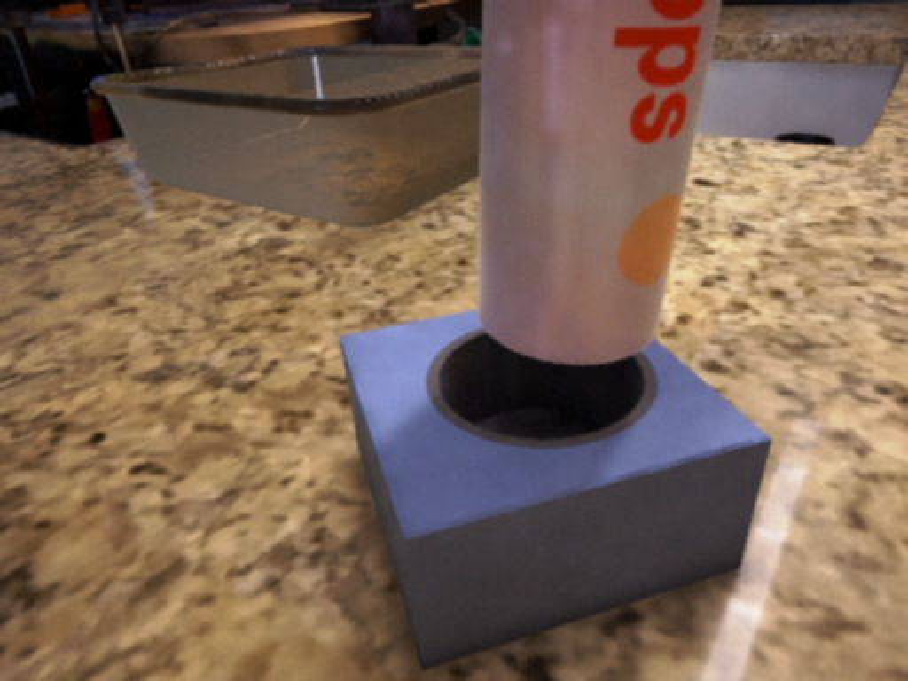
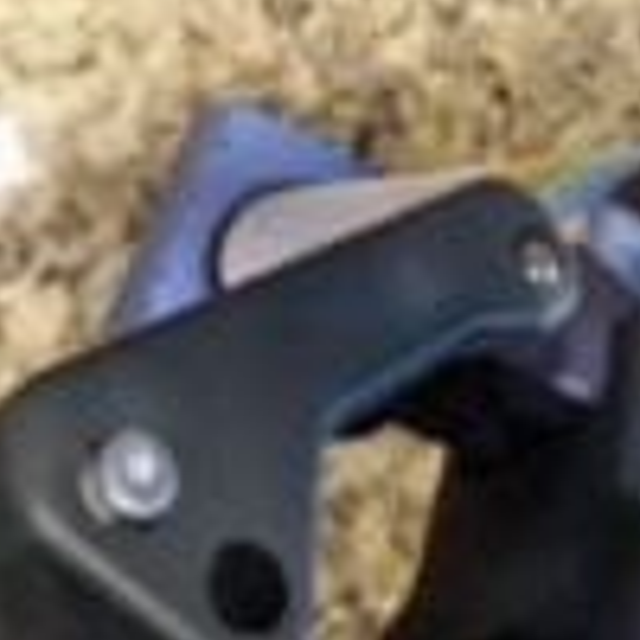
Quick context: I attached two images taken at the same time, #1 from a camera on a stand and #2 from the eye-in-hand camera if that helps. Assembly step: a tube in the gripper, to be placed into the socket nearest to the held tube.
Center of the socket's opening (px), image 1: (539,374)
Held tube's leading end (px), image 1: (565,319)
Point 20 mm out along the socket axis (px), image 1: (541,284)
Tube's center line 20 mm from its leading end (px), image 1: (577,220)
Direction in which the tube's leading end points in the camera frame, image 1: [-0.01, 0.85, 0.53]
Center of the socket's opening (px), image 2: (292,270)
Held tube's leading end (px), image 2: (291,264)
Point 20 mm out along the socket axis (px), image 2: (322,275)
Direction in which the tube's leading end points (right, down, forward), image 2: [-0.43, 0.08, 0.90]
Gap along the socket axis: 12 mm
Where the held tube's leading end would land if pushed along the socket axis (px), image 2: (274,261)
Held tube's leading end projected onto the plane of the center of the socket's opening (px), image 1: (563,369)
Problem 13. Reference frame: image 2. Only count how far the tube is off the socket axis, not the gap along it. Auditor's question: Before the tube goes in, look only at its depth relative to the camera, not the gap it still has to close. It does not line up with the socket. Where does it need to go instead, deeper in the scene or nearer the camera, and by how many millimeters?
Deeper in the scene, 5 mm
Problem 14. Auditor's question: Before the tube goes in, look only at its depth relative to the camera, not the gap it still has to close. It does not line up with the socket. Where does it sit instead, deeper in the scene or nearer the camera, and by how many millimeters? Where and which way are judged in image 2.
Nearer the camera, 5 mm
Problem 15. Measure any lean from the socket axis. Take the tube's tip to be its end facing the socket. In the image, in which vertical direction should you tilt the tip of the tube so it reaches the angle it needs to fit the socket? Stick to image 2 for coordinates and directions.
Up
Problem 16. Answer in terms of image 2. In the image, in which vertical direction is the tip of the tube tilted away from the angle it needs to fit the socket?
Down
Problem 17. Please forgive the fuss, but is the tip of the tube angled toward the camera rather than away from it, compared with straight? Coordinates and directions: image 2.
No
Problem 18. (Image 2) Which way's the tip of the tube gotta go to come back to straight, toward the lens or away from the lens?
Toward
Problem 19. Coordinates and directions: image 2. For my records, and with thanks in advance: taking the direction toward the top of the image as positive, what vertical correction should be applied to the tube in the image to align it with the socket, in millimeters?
-2 mm
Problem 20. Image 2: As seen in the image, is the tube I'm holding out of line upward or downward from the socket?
upward
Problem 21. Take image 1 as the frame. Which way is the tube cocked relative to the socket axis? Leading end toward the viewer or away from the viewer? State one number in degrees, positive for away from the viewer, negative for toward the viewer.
0
